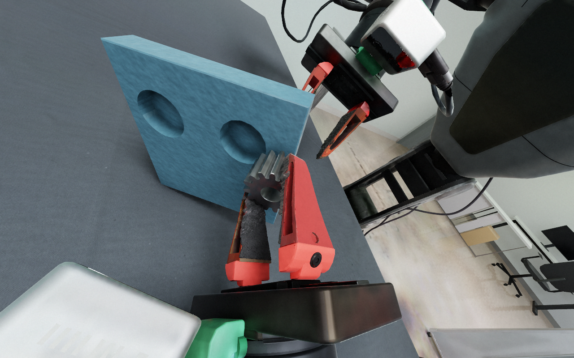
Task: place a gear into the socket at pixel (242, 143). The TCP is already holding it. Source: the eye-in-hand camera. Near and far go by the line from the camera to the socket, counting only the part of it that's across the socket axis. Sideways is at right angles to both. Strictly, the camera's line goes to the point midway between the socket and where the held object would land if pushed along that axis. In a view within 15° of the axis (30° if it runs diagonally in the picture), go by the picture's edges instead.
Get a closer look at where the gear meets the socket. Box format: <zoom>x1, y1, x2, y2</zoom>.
<zoom>180, 80, 400, 300</zoom>
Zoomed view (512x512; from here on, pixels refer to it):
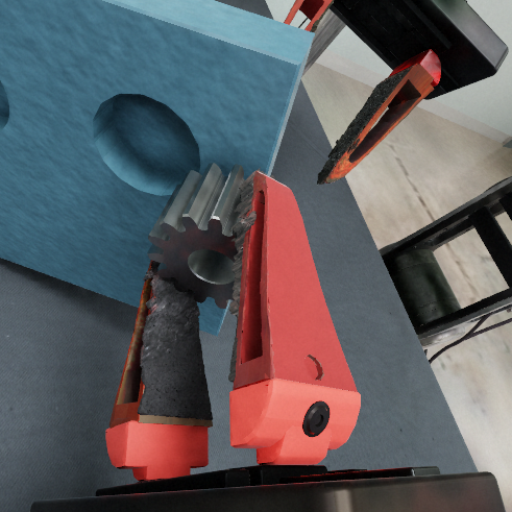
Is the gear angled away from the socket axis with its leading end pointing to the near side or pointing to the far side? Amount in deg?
1° to the near side
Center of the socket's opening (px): x=146, y=148
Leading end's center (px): x=233, y=213
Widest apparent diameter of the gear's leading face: 123 px
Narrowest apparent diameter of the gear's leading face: 88 px
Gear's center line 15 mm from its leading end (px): x=221, y=243
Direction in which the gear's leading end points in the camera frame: [0.22, -0.68, 0.70]
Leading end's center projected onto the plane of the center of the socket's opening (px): x=245, y=187
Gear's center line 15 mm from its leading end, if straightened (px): x=219, y=242
